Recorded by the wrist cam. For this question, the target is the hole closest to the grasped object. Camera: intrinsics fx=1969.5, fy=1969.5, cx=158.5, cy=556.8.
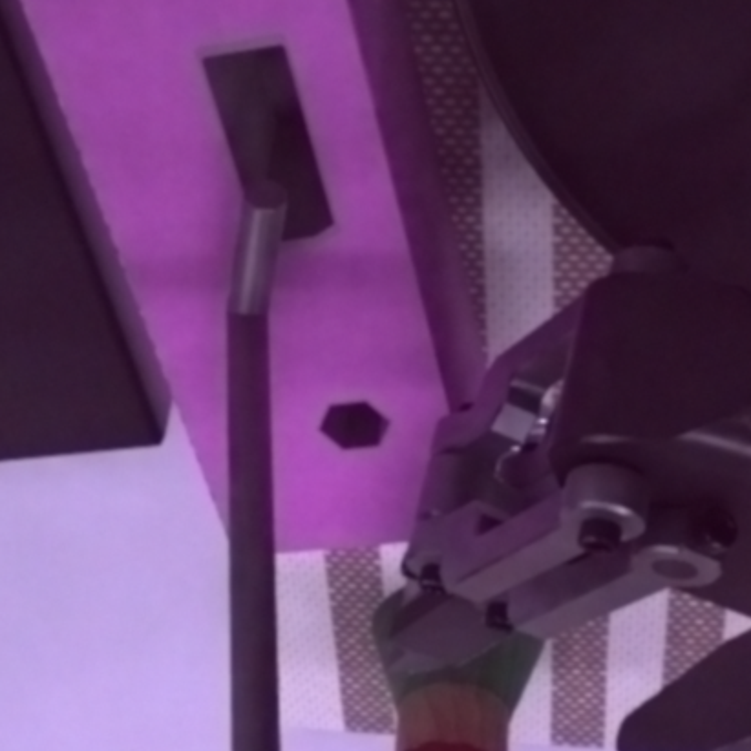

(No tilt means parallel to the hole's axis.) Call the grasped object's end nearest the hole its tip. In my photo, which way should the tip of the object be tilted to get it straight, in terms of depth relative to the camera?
Away from the camera
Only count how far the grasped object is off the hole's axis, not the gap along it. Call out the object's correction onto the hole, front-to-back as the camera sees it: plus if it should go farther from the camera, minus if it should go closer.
-13.0 mm
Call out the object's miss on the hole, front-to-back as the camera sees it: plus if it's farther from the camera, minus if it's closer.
+13.0 mm
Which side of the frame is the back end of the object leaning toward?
Right
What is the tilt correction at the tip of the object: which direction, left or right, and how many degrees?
Right, 8°
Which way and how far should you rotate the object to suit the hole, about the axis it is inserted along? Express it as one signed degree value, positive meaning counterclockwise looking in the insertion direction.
+21°
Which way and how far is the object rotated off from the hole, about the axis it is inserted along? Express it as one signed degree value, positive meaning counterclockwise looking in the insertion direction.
-21°
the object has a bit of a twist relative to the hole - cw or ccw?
cw
